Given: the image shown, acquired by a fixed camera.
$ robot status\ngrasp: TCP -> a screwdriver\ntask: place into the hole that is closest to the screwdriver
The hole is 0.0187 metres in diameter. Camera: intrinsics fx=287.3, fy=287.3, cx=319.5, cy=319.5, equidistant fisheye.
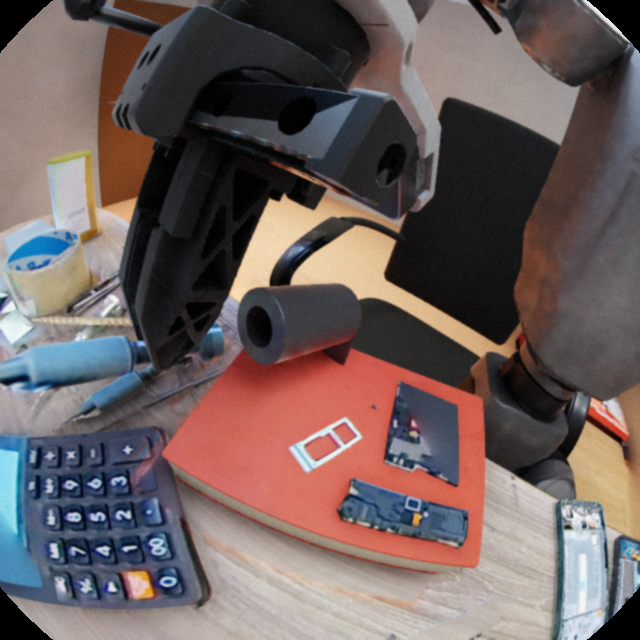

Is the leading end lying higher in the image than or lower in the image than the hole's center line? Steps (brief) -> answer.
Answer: Leading end at x=213, y=340, hole at x=258, y=327
Gap along the axis ≈ 17.9 mm
Pushed straight in, it lands at x=247, y=334
Its miss has a component of 5.0 px down in the image
Scale that way ≈ 2.23 px/mm
Offset = 5.0 / 2.23 = 2.2 mm
=> Lower
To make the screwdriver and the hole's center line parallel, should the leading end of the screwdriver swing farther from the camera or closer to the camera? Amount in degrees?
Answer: 4° closer
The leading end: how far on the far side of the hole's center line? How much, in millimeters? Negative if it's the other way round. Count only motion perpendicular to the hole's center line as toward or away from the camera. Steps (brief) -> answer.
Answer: Leading end at x=213, y=340, hole at x=258, y=327
Gap along the axis ≈ 17.9 mm
Pushed straight in, it lands at x=247, y=334
Its miss has a component of 12.4 px farther from the camera
Scale that way ≈ 1.27 px/mm
Offset = 12.4 / 1.27 = 9.8 mm
=> 9.8
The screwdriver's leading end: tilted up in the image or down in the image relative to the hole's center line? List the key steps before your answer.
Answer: Leading end at x=213, y=340
50 mm back along its center line: x=97, y=359
If it were straight, that would be at x=97, y=363
The difference has a component of 4.4 px up in the image
At about 2.9 px/mm, that's 4.4 / 2.9 = 1.5 mm
Its rear end leans asin(1.5 / 50) = 2° that way, so its leading end points down in the image
=> Down
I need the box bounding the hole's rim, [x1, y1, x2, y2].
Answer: [246, 305, 272, 348]
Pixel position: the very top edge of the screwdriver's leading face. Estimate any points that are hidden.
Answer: x=210, y=320
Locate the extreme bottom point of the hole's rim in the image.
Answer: x=262, y=348
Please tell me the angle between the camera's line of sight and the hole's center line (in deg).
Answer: 54
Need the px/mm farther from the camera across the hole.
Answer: 1.4
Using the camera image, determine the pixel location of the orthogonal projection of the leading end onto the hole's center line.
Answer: x=223, y=333
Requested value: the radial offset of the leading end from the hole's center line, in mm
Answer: 10.0
